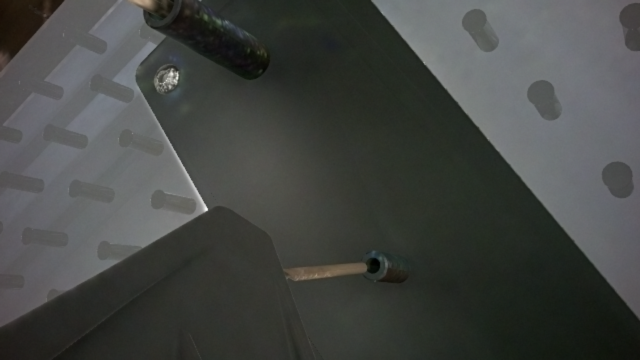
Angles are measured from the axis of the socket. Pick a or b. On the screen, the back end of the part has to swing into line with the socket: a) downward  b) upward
b
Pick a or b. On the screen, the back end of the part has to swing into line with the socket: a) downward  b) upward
b
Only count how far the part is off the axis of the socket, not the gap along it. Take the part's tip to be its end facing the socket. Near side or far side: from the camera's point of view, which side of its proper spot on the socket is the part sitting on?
Far side
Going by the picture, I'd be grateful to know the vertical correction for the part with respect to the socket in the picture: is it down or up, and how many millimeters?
Up, 0.8 mm
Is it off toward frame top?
No
